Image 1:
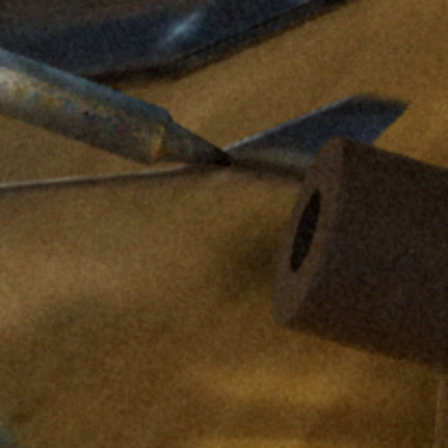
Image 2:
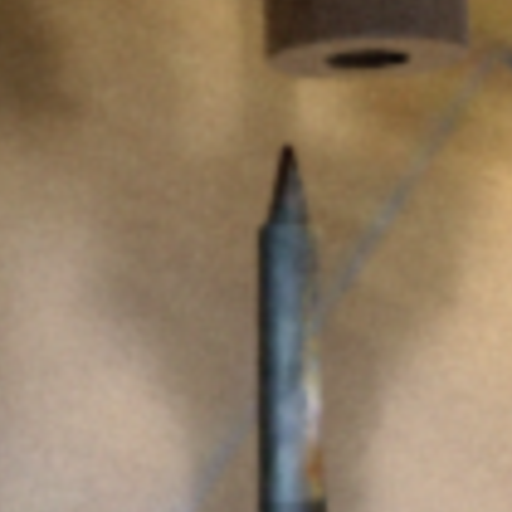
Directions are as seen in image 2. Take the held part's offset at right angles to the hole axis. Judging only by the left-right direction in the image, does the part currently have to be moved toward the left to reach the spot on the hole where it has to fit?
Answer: No
